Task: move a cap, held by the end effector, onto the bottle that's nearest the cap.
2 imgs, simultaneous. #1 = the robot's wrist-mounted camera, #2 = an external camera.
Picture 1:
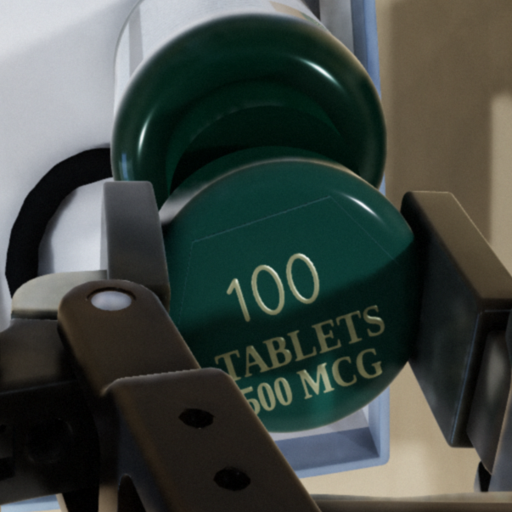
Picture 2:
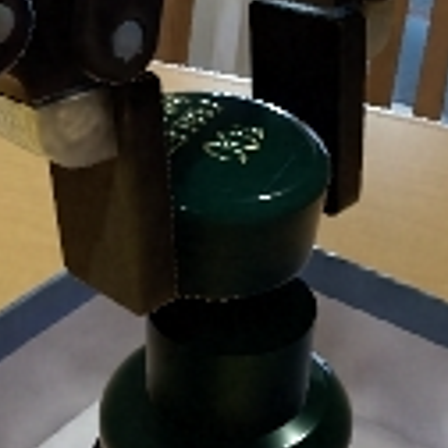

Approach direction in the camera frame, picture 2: [-0.05, 0.80, 0.60]
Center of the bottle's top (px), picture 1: (265, 199)
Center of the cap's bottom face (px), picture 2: (203, 227)
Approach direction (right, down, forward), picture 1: [0.01, -0.37, 0.93]
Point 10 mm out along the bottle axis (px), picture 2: (233, 254)
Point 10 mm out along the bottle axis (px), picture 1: (272, 220)

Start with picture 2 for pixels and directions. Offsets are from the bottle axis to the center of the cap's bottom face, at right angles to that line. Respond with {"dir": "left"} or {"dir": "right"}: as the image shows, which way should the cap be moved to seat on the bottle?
{"dir": "right"}
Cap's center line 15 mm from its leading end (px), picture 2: (212, 156)
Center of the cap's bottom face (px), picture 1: (268, 272)

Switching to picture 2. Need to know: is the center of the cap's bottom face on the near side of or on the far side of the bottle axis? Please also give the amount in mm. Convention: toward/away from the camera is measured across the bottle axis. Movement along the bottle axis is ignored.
Far side, 5.6 mm
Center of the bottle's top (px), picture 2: (231, 301)

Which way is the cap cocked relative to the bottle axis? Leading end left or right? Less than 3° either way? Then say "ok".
Left

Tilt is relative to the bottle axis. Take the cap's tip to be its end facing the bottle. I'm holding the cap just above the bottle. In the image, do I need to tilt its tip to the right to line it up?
Yes

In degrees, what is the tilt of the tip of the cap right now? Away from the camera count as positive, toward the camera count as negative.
+6°

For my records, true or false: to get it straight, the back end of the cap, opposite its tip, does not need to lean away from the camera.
False
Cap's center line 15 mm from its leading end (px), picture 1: (284, 299)
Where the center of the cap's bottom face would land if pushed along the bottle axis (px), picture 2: (202, 283)
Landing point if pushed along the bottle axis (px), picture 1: (260, 244)

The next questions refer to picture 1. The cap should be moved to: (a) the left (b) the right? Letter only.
b

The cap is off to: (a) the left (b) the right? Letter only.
a

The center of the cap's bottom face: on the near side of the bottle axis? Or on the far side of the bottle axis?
Far side

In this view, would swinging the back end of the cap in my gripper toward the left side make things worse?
No
